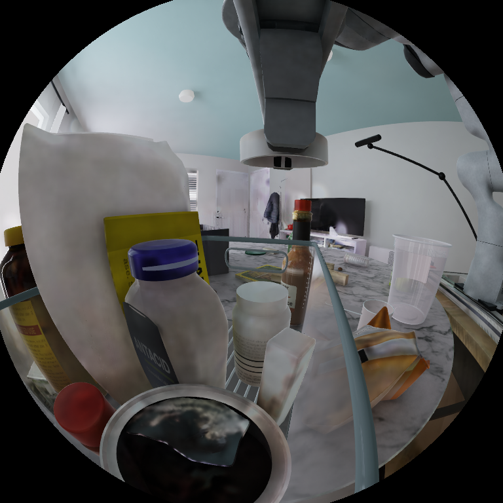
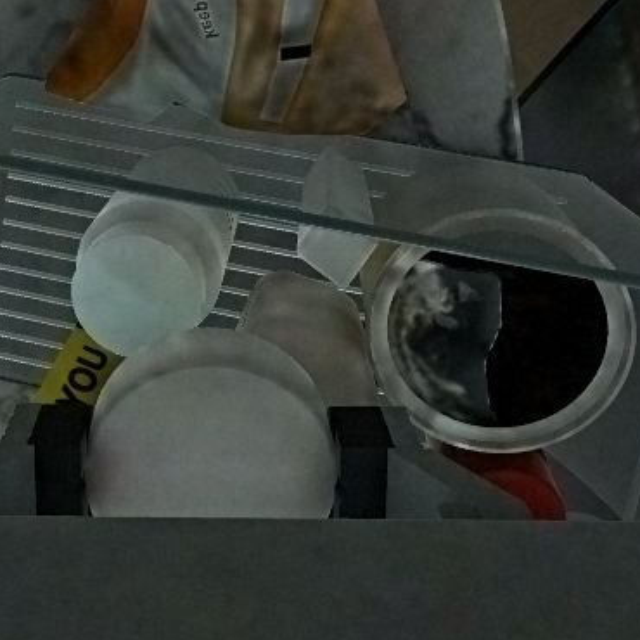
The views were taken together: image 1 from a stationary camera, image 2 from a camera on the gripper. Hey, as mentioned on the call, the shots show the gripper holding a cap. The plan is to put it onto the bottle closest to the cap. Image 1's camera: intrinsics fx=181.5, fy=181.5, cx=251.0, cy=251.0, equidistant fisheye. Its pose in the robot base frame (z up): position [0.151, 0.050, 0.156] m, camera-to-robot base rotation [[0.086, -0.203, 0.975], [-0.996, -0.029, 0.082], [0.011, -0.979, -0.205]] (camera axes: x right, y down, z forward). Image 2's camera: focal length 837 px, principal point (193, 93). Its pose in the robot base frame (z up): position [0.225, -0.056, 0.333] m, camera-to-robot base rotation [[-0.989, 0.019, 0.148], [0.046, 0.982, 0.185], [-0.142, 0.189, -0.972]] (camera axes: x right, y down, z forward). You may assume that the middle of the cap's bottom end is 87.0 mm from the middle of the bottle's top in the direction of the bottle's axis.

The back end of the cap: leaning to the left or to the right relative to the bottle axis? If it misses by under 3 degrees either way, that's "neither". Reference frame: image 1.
neither

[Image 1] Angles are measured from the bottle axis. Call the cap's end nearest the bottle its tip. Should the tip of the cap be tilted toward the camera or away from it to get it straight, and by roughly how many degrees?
Toward the camera, 8°

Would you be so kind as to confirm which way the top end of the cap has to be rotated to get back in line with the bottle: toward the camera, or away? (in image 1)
Away

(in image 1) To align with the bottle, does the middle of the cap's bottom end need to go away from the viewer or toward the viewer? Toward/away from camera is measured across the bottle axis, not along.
Away

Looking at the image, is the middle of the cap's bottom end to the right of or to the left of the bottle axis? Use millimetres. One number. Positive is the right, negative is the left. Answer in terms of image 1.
12

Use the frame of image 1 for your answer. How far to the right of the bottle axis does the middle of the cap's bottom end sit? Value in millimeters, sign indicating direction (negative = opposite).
12
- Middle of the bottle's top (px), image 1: (262, 290)
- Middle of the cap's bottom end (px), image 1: (284, 162)
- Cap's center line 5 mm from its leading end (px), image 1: (284, 154)
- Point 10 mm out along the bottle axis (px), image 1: (262, 278)
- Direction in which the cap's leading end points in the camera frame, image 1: [0.02, 0.94, 0.33]
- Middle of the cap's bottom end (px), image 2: (209, 436)
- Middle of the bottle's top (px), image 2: (135, 297)
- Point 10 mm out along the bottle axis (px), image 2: (128, 311)
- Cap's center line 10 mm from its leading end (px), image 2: (210, 468)
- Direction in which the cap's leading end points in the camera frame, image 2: [0.01, -0.20, 0.98]
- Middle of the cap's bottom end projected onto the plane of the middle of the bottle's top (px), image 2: (245, 265)
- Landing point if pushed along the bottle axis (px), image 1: (278, 313)
